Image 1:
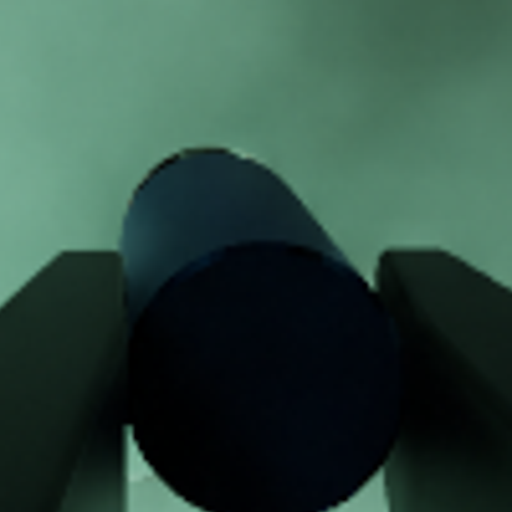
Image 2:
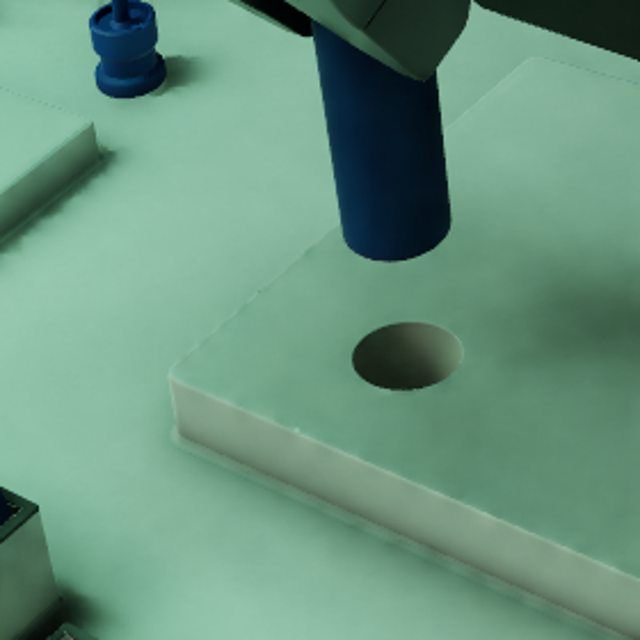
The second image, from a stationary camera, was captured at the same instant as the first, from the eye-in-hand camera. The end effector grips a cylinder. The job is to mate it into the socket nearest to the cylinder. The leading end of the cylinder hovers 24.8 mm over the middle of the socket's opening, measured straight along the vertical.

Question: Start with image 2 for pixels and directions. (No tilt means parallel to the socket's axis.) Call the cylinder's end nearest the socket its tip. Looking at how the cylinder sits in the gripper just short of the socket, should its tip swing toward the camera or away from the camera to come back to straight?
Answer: Its tip should swing 6° toward the camera.
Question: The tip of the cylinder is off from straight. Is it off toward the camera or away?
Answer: away
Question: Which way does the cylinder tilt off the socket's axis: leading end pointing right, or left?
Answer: Right
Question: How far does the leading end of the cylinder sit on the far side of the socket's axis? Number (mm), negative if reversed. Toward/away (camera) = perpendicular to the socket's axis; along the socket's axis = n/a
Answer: 0.0
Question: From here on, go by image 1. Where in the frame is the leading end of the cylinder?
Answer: (215, 247)
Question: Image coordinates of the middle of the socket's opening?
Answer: (211, 232)
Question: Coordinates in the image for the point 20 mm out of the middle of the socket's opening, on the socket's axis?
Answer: (216, 243)
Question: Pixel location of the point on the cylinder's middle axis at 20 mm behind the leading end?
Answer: (231, 291)
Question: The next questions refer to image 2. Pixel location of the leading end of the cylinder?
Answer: (396, 227)
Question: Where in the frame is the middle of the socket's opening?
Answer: (407, 355)
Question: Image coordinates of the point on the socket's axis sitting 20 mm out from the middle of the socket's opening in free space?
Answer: (400, 253)
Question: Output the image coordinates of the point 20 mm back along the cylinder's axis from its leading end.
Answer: (383, 123)
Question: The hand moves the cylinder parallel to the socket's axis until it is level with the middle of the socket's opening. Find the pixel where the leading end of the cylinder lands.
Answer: (405, 355)
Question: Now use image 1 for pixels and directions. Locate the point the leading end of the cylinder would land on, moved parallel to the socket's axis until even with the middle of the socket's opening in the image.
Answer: (209, 233)
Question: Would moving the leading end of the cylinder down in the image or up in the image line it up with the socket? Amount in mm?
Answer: Up, 0.1 mm
